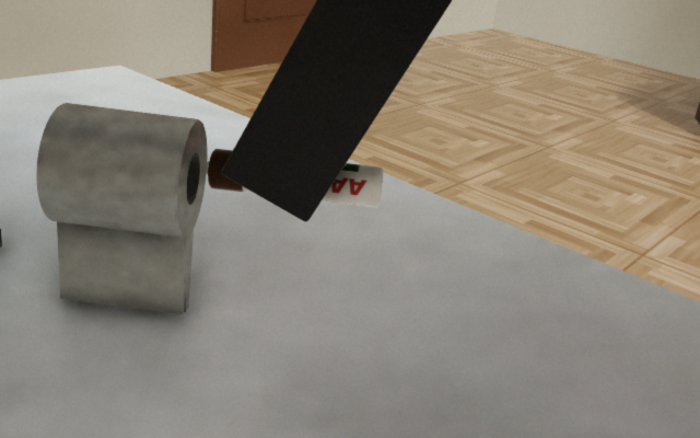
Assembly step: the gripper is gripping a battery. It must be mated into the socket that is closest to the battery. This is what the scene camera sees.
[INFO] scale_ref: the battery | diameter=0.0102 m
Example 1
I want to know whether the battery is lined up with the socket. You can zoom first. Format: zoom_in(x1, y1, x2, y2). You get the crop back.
zoom_in(140, 100, 270, 230)
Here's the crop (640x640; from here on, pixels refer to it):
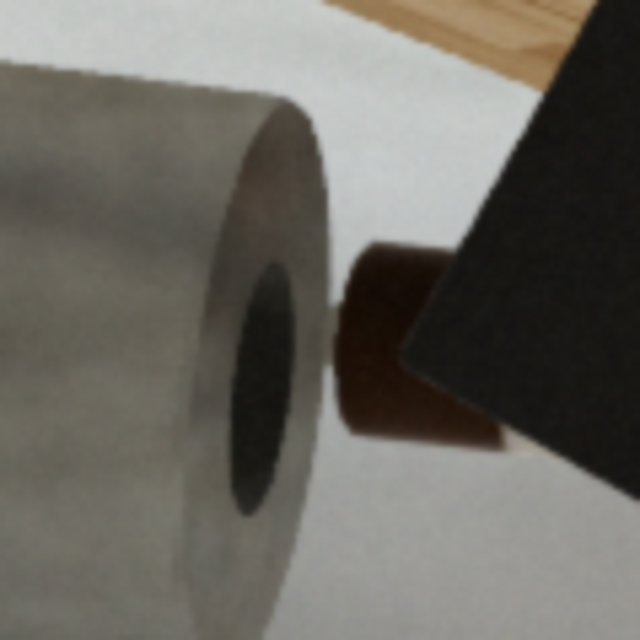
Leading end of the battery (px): (330, 334)
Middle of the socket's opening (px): (262, 389)
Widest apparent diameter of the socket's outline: 256 px
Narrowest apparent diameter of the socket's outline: 58 px
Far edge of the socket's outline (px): (291, 391)
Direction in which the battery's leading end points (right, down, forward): [-0.99, -0.11, 0.03]
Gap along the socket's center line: 3 mm
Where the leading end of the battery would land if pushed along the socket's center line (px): (271, 327)
